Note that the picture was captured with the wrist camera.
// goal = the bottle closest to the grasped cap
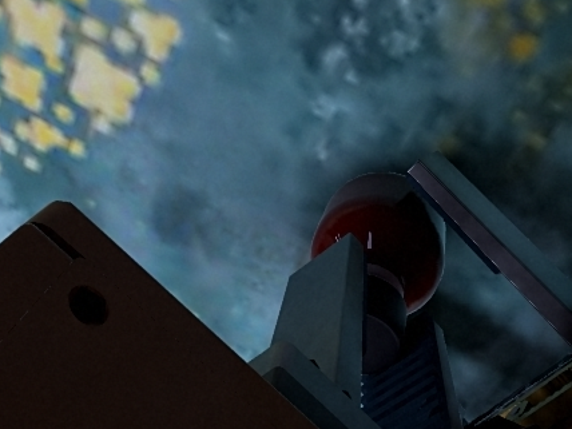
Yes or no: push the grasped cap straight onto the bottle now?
No. Tilt the grasped cap's back end 6° closer to the camera, pivoting on its leading end. Shift the grasped cap 0.7 mm right and 1.9 mm farther from the camera. Then slide it straight on.
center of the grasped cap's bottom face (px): [362, 308]
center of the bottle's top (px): [365, 305]
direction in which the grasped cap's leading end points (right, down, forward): [0.16, -0.46, 0.87]
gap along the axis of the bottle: 4.3 mm
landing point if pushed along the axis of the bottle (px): [364, 299]
